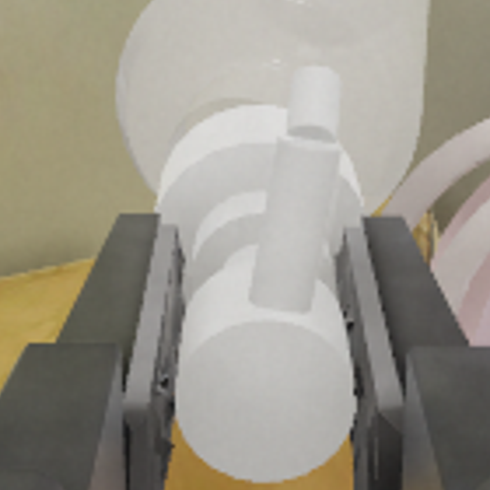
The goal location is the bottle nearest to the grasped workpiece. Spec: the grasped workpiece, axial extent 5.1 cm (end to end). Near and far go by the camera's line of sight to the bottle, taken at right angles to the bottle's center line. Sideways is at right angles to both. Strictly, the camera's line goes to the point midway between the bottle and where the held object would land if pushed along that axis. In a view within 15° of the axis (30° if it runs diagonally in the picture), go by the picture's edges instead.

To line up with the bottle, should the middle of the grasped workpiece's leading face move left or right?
left
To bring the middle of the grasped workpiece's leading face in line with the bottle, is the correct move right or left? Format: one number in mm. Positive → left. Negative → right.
4.0
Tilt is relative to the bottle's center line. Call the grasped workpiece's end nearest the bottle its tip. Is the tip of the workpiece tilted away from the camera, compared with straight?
Yes
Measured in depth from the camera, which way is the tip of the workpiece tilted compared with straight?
Away from the camera
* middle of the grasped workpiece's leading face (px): (258, 200)
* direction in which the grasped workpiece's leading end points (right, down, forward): [-0.02, -0.26, 0.96]
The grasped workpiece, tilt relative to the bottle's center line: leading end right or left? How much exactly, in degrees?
left, 7.3°
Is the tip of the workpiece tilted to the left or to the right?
The tip is tilted to the left.
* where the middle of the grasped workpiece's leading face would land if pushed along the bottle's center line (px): (277, 151)
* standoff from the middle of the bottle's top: 18.2 mm
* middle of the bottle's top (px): (253, 134)
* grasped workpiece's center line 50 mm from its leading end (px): (271, 382)
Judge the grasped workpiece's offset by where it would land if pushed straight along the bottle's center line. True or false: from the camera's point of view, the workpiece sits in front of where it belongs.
False
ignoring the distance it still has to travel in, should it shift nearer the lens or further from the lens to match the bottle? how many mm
nearer the lens, 0.9 mm
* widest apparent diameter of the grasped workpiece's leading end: 201 px
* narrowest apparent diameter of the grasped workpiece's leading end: 190 px
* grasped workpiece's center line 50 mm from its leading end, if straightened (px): (176, 416)
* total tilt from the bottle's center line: 10.3°
